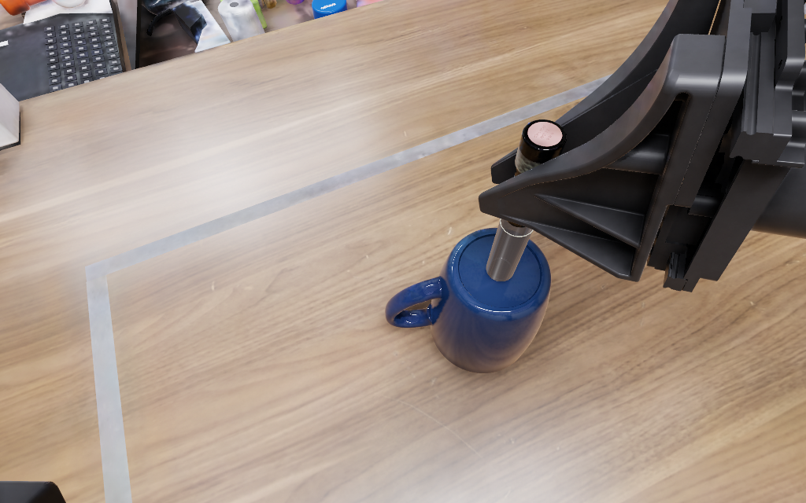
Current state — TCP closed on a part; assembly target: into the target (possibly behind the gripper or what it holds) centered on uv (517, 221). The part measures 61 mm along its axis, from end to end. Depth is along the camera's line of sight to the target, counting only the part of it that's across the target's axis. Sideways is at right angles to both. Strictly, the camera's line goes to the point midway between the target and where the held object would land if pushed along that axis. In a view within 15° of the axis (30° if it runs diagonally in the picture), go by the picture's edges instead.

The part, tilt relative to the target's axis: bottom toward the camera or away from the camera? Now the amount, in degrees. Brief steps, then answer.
If it were straight, the part would be seen about 36° from end-on
It's seen about 36° from end-on
Its back end leans 36 - 36 = 0°
So: 0°
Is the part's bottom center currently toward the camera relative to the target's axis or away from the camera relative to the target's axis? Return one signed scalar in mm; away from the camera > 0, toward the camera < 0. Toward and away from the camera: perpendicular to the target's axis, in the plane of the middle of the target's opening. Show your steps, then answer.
Bottom at (519, 215), target at (517, 221)
Gap along the axis ≈ 2.9 mm
Pushed straight in, it lands at (518, 218)
Its miss has a component of 3.3 px away from the camera
Scale that way ≈ 1.51 px/mm
Offset = 3.3 / 1.51 = 2.2 mm
So: 2.2
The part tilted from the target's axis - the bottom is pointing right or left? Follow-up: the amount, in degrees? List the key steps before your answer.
Bottom at (519, 215)
50 mm back along its center line: (539, 151)
If it were straight, that would be at (542, 152)
The difference has a component of 3.7 px left
At about 2.31 px/mm, that's 3.7 / 2.31 = 1.6 mm
Its back end leans asin(1.6 / 50) = 2° that way, so its bottom points right
So: 2° right
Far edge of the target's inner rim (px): (522, 209)
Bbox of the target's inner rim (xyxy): [501, 208, 534, 235]
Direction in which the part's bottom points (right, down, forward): [0.05, 0.50, 0.86]
